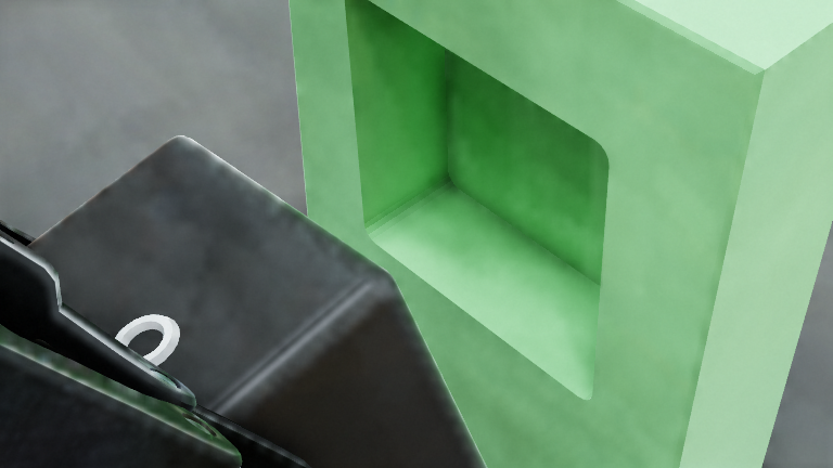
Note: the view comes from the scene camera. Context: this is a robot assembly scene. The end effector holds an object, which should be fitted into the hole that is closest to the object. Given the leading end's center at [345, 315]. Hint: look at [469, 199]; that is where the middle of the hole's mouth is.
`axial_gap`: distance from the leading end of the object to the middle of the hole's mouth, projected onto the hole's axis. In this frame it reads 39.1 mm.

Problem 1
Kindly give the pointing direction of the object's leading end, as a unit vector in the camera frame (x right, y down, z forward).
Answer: [0.73, -0.61, 0.31]

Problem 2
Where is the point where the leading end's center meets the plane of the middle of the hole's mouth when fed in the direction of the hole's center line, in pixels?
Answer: [479, 224]

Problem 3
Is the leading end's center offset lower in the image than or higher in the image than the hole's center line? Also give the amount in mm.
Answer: lower, 5.8 mm

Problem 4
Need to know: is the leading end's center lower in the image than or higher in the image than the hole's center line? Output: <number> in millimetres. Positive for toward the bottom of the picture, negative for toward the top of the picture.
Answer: 5.8

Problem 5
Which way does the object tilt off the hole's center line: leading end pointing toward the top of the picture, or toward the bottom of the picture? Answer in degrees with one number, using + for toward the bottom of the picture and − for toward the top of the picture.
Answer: -6

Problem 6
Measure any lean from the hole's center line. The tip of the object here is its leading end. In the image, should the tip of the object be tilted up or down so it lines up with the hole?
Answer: down

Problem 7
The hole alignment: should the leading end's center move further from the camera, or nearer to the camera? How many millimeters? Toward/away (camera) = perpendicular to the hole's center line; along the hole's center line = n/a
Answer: nearer, 2.3 mm

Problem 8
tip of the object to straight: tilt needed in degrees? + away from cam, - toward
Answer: +11°

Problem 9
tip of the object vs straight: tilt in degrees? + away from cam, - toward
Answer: -11°

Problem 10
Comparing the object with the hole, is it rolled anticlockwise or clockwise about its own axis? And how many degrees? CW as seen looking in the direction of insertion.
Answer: anticlockwise, 11°

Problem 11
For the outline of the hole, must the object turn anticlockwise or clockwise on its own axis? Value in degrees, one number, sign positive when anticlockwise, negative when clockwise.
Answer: -11
